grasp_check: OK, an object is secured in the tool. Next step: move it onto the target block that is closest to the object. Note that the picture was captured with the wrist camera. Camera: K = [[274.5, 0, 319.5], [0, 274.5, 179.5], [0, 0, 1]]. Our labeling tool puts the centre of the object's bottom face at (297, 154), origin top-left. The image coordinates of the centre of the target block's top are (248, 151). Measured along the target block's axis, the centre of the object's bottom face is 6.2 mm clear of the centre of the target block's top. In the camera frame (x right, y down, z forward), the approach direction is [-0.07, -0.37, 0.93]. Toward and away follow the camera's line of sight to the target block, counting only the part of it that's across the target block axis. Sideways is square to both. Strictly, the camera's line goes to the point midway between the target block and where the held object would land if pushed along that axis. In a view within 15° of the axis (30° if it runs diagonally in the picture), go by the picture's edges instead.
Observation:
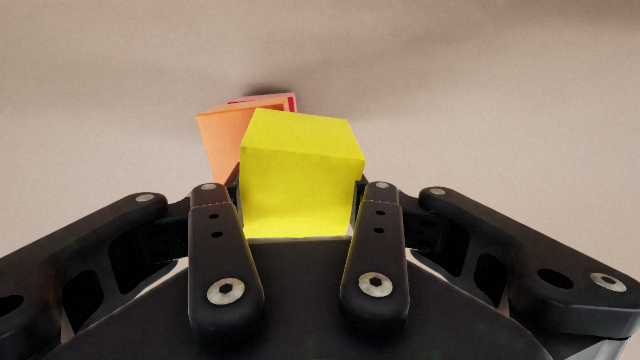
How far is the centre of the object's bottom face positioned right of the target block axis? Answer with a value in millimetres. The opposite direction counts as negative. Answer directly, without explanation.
+26.8
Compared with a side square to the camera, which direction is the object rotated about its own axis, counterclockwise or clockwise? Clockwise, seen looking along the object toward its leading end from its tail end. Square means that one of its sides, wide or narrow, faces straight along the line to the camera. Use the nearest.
clockwise
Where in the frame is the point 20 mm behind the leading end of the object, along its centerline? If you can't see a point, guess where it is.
(297, 171)
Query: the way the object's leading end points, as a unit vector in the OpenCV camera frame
[-0.07, -0.52, 0.85]
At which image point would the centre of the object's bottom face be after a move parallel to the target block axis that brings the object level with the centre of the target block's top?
(297, 151)
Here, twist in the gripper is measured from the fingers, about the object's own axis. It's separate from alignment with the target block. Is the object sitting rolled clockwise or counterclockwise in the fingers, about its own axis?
clockwise
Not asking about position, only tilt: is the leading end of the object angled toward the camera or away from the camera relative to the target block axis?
toward
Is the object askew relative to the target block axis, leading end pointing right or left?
left
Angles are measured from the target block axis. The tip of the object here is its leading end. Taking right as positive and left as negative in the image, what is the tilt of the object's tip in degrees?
-4°
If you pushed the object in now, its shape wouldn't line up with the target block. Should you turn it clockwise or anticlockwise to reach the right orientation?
Turn it anticlockwise.
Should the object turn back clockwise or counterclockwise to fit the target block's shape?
counterclockwise
